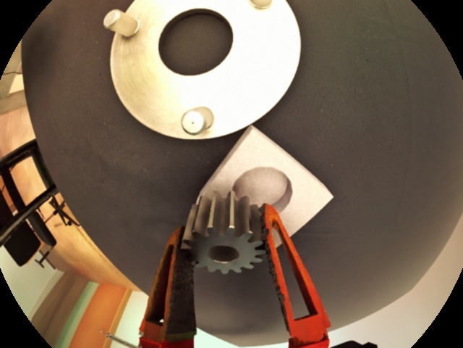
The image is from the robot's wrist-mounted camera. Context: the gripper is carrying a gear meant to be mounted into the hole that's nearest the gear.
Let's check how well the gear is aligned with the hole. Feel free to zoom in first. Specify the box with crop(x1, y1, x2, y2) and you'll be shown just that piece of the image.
crop(140, 100, 330, 290)
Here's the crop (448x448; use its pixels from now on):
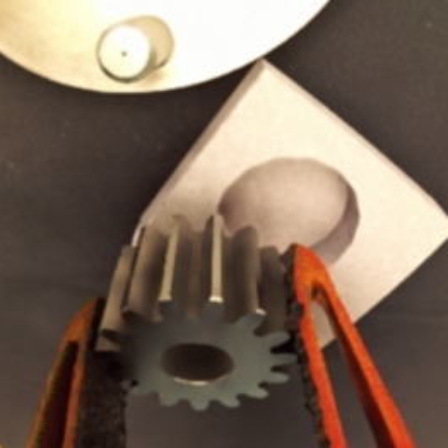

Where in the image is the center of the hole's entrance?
x=288, y=224

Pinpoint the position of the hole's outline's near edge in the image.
x=289, y=156

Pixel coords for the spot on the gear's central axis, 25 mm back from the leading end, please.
x=196, y=363

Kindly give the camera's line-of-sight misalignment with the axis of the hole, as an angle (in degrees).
33°

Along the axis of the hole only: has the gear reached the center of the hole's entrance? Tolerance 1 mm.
No

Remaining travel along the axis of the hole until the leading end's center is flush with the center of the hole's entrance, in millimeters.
22.0 mm

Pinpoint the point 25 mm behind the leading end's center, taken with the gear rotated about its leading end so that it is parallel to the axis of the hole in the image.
x=191, y=357

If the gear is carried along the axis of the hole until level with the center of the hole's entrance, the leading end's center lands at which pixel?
x=206, y=232

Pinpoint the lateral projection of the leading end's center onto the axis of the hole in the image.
x=297, y=272

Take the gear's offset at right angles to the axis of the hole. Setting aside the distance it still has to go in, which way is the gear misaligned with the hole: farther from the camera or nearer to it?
Farther

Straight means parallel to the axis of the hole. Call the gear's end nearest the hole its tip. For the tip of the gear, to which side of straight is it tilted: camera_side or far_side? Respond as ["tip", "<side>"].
["tip", "camera_side"]

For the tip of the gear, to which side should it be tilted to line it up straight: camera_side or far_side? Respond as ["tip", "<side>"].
["tip", "far_side"]

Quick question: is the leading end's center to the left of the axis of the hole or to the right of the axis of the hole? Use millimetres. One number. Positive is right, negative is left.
-24.2

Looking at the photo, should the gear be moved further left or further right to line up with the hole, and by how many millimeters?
Further right, 24.2 mm

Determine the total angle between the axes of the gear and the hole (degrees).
5°
